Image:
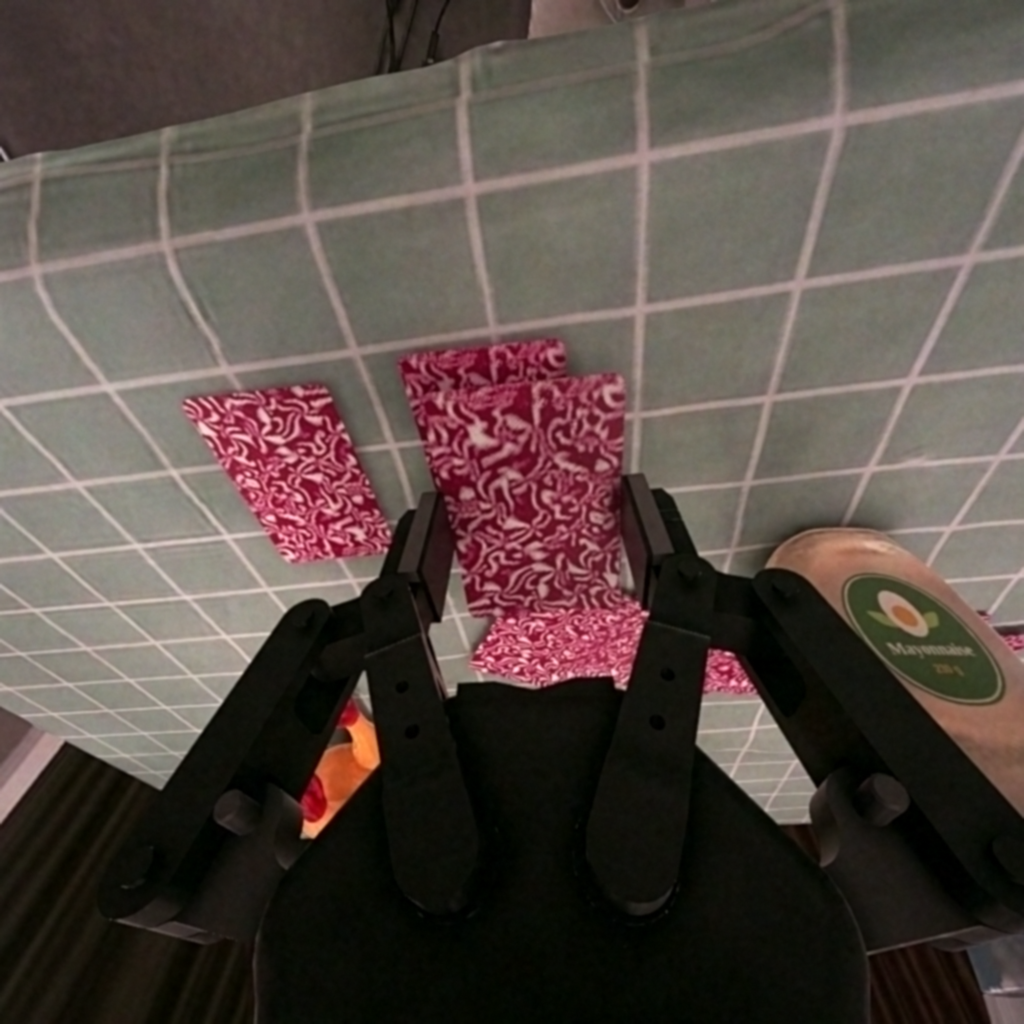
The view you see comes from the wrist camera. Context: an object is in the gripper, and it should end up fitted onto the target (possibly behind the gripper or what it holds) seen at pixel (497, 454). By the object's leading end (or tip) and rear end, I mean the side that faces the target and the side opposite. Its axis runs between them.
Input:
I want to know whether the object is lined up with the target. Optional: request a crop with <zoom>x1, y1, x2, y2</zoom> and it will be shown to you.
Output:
<zoom>340, 220, 730, 610</zoom>
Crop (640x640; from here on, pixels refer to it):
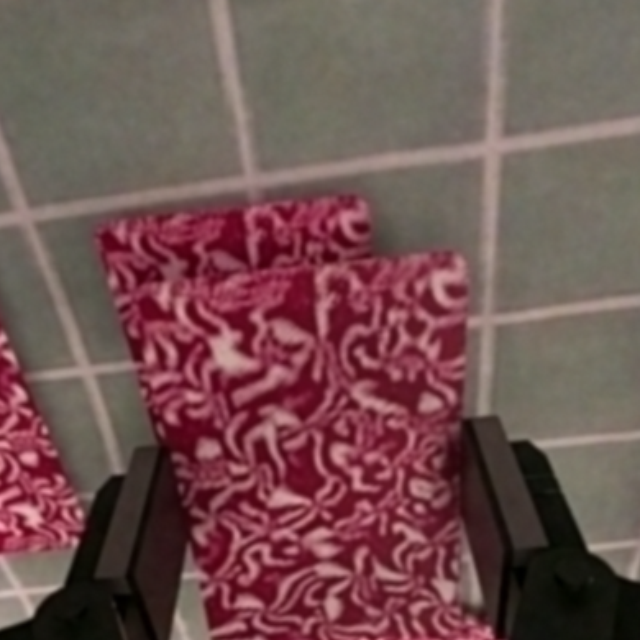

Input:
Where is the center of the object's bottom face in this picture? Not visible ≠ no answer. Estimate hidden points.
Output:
(317, 478)

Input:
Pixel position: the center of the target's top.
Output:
(257, 385)

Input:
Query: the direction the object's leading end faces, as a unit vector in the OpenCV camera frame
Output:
[0.01, -0.54, 0.84]

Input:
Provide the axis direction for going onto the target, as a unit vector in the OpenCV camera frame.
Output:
[0.02, -0.65, 0.76]

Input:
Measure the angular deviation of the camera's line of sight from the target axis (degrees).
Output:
33°

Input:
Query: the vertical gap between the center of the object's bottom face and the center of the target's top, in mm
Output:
36 mm

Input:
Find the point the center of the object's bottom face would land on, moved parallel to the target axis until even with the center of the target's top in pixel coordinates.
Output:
(314, 378)

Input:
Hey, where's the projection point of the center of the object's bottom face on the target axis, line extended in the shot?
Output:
(250, 484)

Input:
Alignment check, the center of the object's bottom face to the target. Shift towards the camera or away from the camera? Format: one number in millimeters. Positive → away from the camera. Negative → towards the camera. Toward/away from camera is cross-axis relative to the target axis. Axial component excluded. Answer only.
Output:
2

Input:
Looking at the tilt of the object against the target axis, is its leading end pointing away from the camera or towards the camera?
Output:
away
